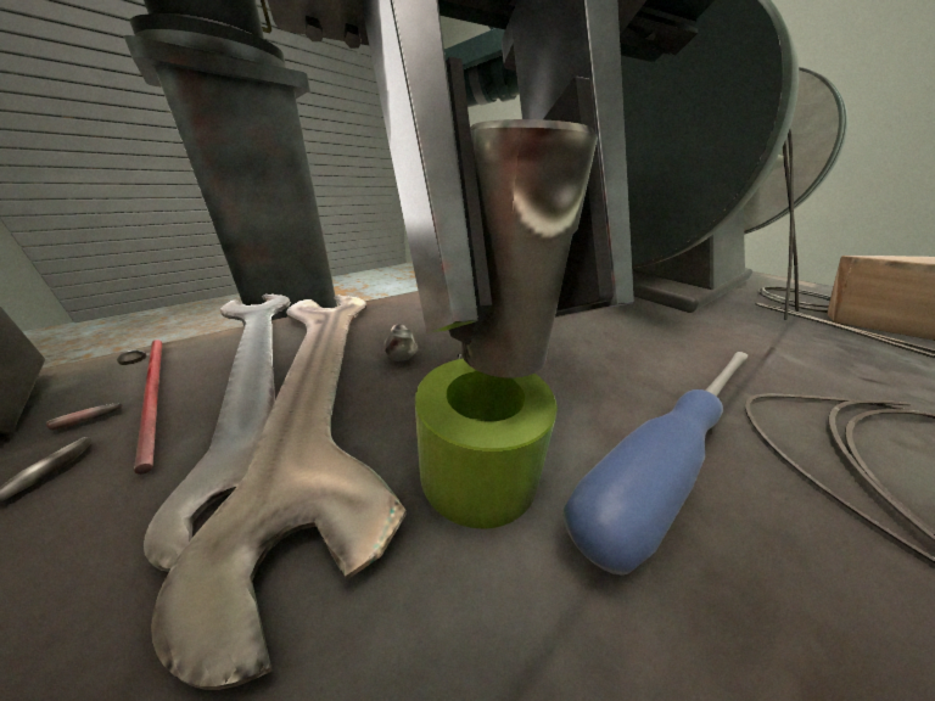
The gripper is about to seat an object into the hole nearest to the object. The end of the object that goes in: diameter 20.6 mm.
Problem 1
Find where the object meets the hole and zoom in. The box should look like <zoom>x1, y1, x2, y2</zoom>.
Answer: <zoom>150, 0, 670, 520</zoom>
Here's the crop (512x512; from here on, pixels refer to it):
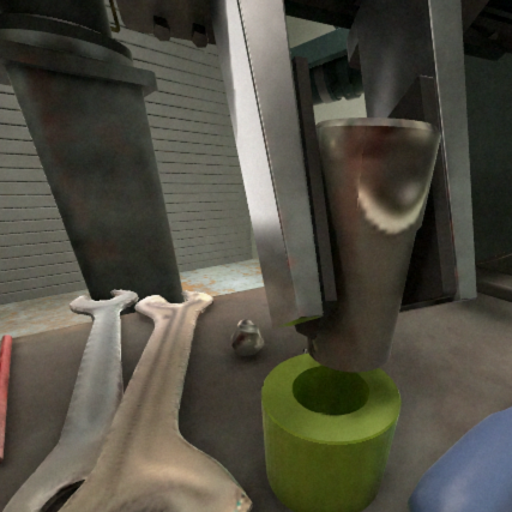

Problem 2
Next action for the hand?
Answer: Move the object 3 mm to the left and 2 mm away from the viewer. Then slide it straight in.
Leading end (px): [348, 347]
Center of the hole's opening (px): [330, 387]
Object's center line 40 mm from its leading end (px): [371, 154]
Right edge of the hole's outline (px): [370, 392]
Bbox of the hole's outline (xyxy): [292, 365, 369, 415]
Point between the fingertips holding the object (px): [364, 310]
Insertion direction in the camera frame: [-0.04, 0.86, 0.51]
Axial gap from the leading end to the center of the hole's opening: 15 mm
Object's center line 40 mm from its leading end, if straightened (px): [370, 155]
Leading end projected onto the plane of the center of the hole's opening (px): [342, 392]
